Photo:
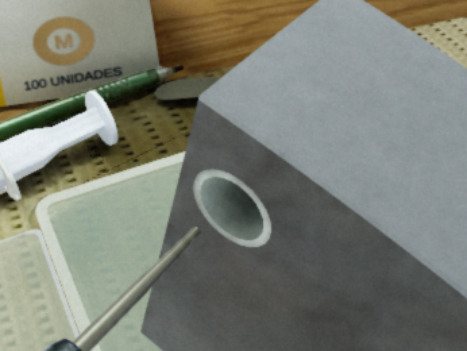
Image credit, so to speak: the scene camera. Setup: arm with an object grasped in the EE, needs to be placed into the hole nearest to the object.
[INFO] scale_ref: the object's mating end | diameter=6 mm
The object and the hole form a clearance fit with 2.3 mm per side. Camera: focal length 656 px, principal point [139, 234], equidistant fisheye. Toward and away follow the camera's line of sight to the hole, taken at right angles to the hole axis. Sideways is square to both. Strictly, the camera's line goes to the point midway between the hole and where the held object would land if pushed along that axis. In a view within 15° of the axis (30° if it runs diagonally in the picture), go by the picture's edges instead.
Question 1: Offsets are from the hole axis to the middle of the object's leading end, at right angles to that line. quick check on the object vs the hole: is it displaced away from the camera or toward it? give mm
away from the camera, 4.4 mm
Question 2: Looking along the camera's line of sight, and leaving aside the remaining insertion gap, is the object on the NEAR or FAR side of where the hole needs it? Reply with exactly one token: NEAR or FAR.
FAR
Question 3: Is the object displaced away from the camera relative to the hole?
Yes
